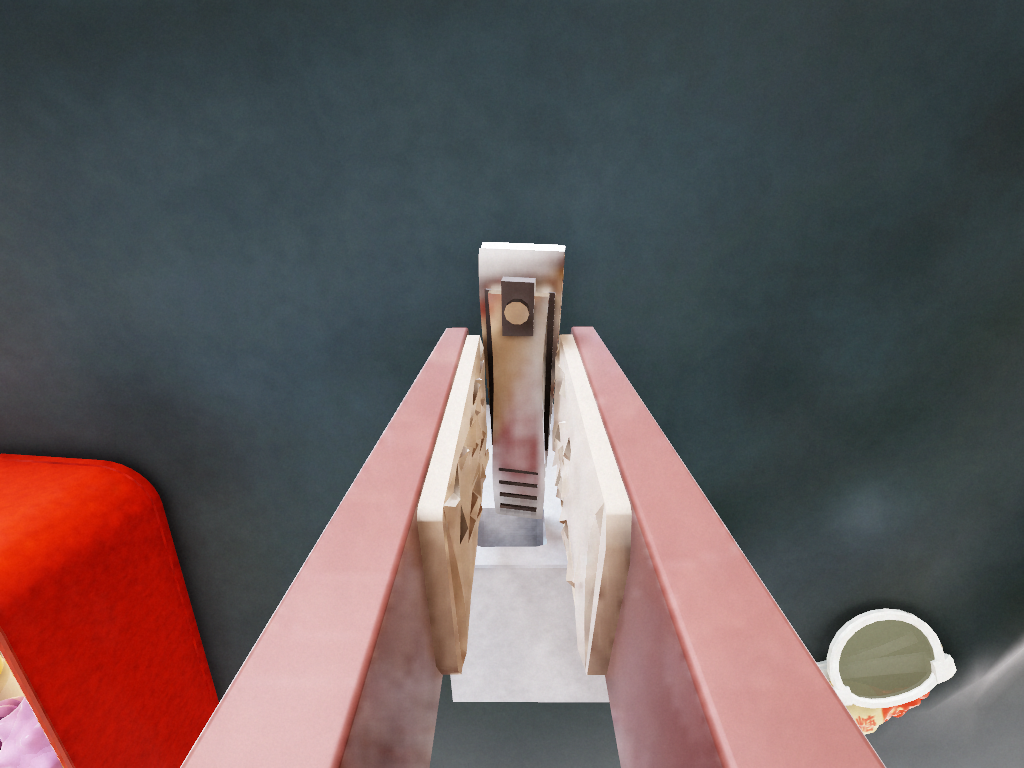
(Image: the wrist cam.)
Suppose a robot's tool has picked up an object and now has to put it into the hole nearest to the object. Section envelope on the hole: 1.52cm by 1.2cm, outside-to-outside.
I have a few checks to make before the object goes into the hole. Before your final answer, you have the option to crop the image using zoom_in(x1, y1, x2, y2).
zoom_in(420, 320, 680, 580)
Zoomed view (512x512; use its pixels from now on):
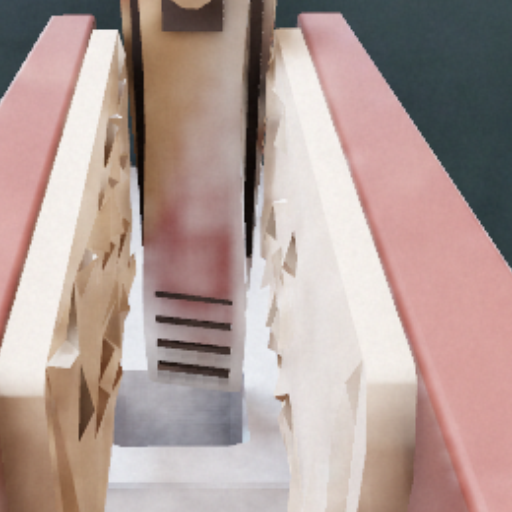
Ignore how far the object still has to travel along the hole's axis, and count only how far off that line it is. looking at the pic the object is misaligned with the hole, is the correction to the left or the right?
to the left
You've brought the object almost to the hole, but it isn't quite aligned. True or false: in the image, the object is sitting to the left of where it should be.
False
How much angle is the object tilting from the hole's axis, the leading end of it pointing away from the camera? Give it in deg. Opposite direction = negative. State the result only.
15
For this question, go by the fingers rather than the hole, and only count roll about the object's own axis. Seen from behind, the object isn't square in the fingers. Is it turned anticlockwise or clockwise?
clockwise
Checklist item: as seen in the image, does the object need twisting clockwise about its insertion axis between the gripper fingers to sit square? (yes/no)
No
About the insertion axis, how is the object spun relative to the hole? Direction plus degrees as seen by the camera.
CW 8°
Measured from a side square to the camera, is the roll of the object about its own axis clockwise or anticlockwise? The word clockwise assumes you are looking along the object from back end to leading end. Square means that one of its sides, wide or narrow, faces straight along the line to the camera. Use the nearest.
clockwise
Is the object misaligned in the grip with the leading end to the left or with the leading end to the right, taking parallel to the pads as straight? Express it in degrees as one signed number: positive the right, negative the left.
0
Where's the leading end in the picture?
(198, 370)
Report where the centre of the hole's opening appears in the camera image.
(176, 405)
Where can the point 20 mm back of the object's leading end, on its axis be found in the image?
(198, 233)
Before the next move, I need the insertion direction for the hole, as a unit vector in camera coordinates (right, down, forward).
[0.01, 0.93, 0.37]
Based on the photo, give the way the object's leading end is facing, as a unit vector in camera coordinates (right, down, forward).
[0.01, 0.80, 0.60]
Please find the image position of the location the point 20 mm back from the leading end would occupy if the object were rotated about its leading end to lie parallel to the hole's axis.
(196, 200)
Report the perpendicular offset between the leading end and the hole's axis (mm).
2.4
